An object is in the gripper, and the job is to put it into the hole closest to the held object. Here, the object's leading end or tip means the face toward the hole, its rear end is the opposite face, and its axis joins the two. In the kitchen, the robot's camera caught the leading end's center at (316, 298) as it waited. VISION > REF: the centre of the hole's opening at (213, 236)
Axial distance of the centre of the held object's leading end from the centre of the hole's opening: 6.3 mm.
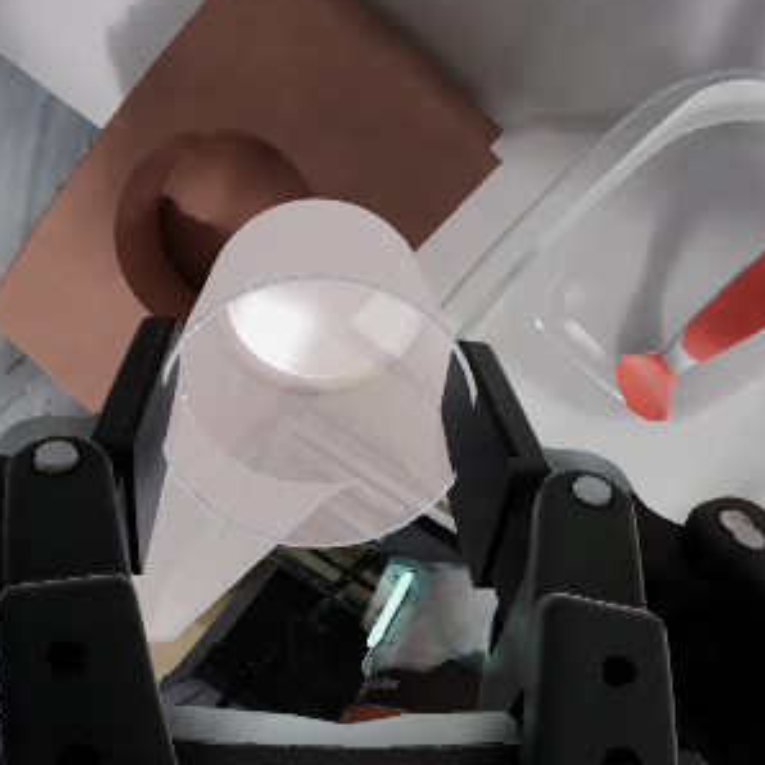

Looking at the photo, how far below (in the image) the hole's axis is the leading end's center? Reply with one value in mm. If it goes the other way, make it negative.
12.4
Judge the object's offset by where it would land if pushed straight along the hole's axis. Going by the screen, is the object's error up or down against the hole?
The error is down on the screen.
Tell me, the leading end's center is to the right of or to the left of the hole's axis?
right
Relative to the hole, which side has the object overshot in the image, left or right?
Right
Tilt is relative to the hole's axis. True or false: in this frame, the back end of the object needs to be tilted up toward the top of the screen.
True
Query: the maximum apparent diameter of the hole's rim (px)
213 px
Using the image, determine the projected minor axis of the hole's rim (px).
204 px
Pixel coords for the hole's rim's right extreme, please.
(320, 235)
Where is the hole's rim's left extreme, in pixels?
(114, 239)
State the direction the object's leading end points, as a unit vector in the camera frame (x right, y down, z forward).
[-0.05, -0.52, 0.85]
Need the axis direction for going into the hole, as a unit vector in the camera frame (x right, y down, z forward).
[0.08, -0.35, 0.93]
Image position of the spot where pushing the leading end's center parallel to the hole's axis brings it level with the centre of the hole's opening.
(320, 292)
